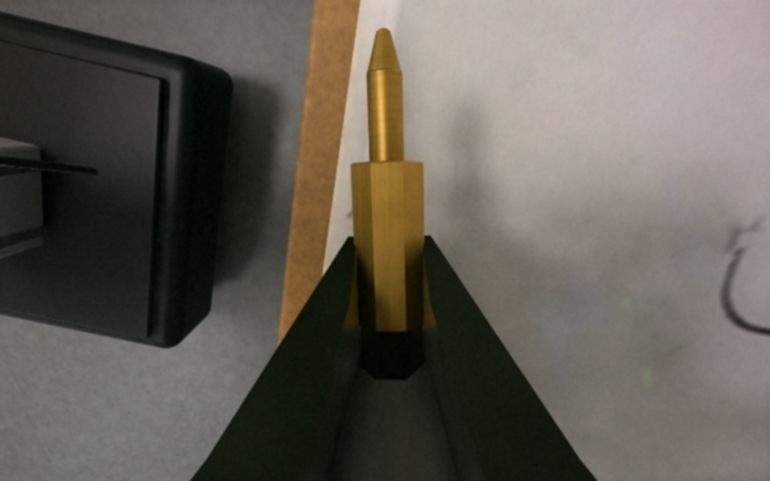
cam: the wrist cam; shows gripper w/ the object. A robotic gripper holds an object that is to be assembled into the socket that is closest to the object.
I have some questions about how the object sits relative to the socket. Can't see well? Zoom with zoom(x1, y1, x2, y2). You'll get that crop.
zoom(140, 21, 600, 481)
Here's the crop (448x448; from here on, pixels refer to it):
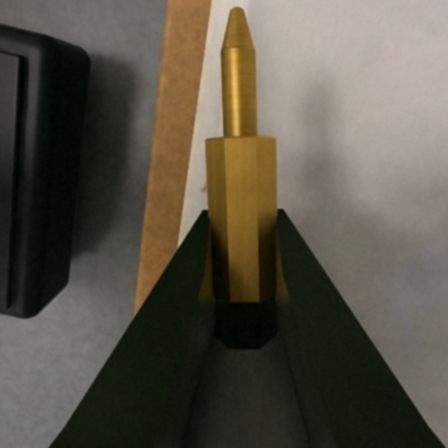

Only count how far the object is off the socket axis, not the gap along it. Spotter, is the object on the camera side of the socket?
No

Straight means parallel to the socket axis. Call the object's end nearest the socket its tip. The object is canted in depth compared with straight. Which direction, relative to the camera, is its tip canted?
Toward the camera

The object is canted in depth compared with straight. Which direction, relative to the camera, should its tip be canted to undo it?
Away from the camera

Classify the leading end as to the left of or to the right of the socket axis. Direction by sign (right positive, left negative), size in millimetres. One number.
0.3
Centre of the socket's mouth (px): (244, 317)
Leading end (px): (245, 291)
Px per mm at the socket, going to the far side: 4.4
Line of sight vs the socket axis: 38°
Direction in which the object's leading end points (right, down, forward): [0.03, 0.99, 0.14]
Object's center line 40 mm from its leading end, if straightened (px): (238, 67)
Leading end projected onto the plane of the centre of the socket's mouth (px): (245, 305)
